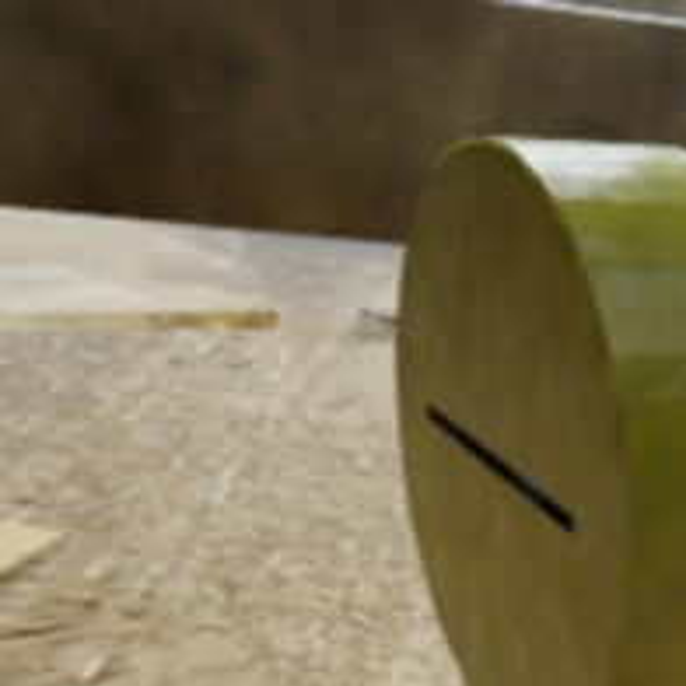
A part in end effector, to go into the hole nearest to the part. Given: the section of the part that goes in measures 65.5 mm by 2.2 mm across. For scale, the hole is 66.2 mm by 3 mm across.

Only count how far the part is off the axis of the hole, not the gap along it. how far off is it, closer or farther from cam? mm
closer, 14.3 mm

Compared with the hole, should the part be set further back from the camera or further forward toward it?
Further back

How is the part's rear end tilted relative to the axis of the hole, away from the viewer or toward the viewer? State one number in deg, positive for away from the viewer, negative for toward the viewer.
8

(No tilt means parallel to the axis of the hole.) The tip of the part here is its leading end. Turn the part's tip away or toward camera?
away

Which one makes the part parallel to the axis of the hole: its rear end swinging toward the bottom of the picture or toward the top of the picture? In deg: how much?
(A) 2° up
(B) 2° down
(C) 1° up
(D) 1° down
B
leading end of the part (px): [259, 275]
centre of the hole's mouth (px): [493, 462]
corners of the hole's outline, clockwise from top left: [427, 402], [572, 517], [572, 535], [427, 417]
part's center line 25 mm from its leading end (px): [58, 271]
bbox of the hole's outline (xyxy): [427, 402, 572, 535]

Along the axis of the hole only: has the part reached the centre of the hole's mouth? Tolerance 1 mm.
no
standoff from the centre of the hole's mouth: 36.9 mm
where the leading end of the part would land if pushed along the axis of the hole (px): [505, 275]
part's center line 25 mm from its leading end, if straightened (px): [60, 275]
